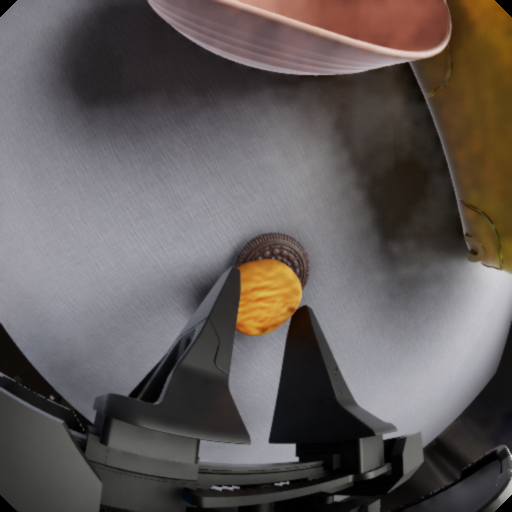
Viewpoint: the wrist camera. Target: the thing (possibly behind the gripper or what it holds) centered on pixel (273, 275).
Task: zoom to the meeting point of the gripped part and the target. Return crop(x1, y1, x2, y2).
crop(190, 200, 370, 380)
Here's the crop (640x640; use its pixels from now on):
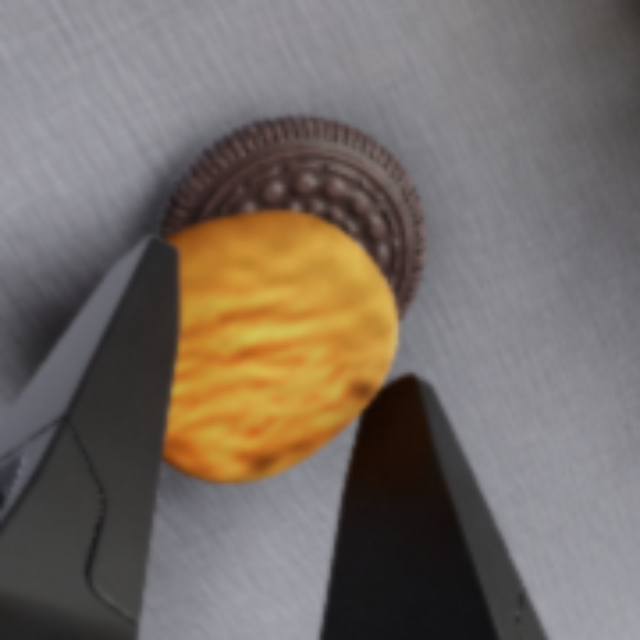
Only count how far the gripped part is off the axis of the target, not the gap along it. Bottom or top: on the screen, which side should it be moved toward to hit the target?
top
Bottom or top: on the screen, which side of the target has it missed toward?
bottom
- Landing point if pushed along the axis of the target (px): [237, 331]
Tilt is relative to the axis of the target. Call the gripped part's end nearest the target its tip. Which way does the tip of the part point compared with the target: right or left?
Left
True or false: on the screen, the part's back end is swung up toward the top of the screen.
False
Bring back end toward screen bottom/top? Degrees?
Toward screen top, 7°
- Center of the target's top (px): [297, 266]
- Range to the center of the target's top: 12.8 cm
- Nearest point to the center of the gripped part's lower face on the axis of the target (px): [307, 277]
